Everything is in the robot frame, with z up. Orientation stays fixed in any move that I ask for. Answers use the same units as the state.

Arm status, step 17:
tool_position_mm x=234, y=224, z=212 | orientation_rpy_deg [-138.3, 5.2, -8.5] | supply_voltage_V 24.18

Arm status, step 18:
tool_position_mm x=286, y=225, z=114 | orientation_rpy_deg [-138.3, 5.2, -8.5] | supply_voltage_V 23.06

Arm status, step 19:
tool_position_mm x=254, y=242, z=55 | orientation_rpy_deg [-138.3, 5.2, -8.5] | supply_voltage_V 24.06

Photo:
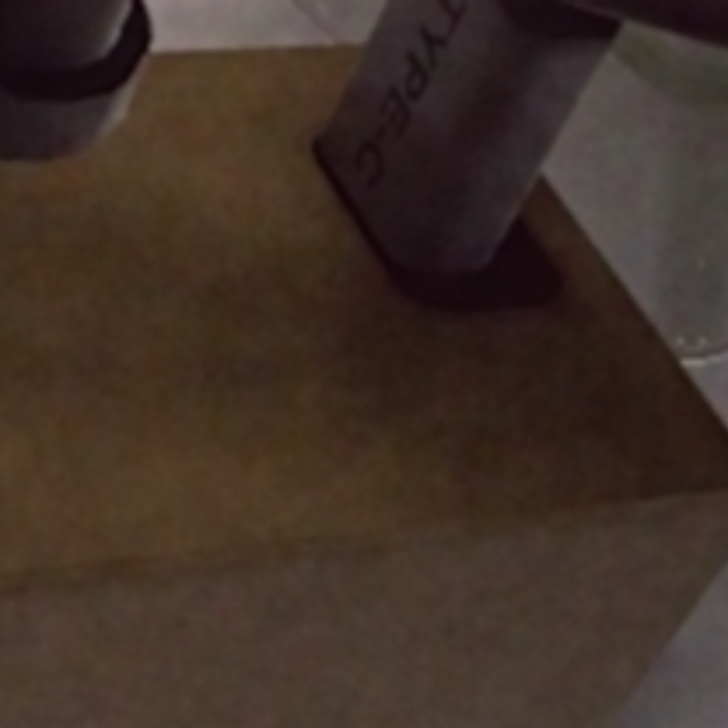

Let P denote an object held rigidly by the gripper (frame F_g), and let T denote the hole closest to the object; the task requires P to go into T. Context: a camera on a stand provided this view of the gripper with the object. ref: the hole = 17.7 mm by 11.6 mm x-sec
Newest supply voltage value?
24.06 V
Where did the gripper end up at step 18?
x=286, y=225, z=114
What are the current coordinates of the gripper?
x=254, y=242, z=55
